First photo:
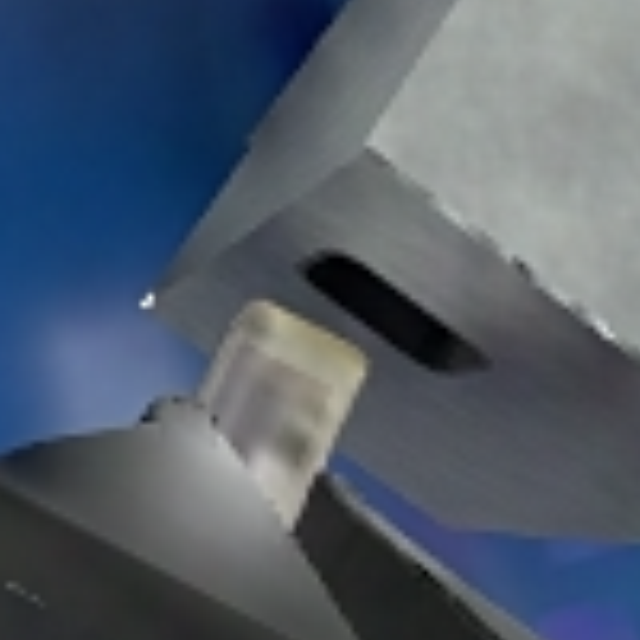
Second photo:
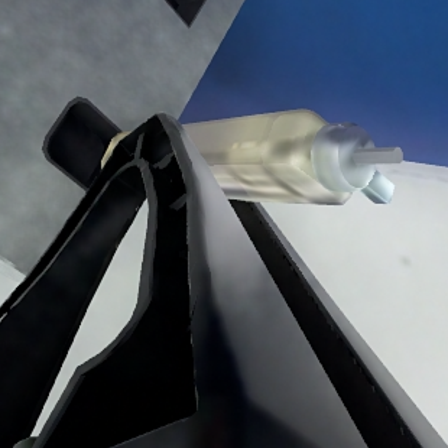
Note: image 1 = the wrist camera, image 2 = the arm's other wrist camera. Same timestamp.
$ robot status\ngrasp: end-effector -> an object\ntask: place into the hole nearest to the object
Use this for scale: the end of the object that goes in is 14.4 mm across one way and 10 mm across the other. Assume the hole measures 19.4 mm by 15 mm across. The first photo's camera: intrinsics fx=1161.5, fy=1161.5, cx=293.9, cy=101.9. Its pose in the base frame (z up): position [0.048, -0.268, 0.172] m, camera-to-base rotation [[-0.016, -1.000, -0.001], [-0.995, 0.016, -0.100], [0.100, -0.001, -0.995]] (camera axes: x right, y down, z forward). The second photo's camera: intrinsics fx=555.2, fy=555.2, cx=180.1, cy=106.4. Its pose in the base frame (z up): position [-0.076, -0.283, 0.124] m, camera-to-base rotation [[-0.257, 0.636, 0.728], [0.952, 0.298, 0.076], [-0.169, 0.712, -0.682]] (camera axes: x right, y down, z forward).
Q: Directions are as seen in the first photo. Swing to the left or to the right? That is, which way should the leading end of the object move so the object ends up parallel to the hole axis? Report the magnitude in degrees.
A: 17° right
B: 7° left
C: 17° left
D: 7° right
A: D

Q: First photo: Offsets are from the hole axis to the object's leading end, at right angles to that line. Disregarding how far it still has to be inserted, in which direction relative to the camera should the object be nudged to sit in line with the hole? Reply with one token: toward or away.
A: away

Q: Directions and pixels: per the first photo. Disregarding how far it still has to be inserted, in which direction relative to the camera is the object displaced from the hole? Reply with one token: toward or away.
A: toward

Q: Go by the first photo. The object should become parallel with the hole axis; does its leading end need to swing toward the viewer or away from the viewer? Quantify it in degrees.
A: Away, 1°

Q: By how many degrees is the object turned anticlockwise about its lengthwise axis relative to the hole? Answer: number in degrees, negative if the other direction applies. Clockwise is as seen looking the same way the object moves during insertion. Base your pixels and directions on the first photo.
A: 7

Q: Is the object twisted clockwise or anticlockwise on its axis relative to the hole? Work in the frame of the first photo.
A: Anticlockwise
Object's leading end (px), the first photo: x=306, y=328
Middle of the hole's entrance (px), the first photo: x=389, y=315
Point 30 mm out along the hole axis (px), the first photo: x=236, y=573
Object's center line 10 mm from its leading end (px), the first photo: x=264, y=416
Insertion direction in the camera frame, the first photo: [0.52, -0.75, 0.42]
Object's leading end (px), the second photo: x=128, y=165
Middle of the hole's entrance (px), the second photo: x=90, y=148
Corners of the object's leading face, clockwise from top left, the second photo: x=113, y=130, x=160, y=161, x=144, y=198, x=94, y=169
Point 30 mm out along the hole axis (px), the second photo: x=181, y=151
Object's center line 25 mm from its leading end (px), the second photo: x=199, y=162
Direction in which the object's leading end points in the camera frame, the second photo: [-0.59, 0.10, 0.80]
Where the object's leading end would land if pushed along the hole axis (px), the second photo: x=112, y=164
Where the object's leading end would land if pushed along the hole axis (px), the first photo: x=337, y=278

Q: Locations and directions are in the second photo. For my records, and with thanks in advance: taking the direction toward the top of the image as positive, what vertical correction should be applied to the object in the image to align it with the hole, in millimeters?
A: +3.3 mm

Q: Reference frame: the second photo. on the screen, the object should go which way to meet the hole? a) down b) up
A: b
